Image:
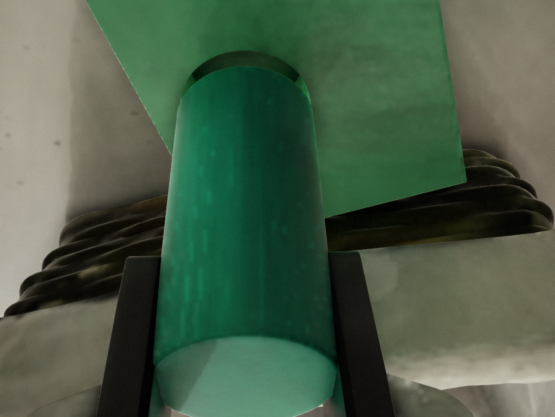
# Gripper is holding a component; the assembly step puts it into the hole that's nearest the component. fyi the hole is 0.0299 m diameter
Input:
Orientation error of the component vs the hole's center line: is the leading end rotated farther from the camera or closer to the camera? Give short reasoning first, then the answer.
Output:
If it were straight, the component would be seen about 35° from end-on
It's seen about 40° from end-on
Its rear end leans 40 - 35 = 5° farther from the camera, so its leading end points closer to the camera
=> Closer

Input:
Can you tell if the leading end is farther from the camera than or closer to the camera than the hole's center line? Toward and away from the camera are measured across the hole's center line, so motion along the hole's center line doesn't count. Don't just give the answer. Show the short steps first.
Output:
Leading end at (245, 121), hole at (245, 109)
Gap along the axis ≈ 11.4 mm
Pushed straight in, it lands at (245, 91)
Its miss has a component of 17.1 px closer to the camera
Scale that way ≈ 3.73 px/mm
Offset = 17.1 / 3.73 = 4.6 mm
=> Closer

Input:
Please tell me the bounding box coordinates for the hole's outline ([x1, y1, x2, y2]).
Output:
[180, 50, 310, 159]

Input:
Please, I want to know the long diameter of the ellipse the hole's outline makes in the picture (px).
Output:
130 px

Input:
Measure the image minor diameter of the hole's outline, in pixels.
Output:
109 px

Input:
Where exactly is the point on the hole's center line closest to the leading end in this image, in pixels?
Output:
(245, 139)

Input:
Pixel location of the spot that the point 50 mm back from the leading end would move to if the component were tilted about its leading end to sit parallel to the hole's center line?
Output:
(245, 310)

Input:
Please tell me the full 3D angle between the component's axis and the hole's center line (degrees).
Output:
5°
